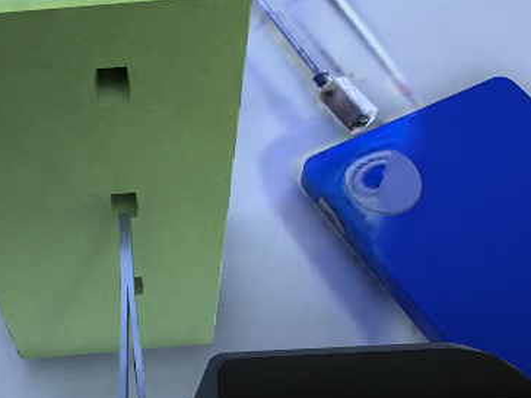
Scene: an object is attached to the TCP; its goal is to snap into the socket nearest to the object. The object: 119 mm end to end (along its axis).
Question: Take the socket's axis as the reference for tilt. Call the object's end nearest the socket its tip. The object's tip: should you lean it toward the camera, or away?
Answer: toward
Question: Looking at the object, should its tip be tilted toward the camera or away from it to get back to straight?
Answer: toward
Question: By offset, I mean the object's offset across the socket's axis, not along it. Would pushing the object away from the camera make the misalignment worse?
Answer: No
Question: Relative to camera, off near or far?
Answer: Near
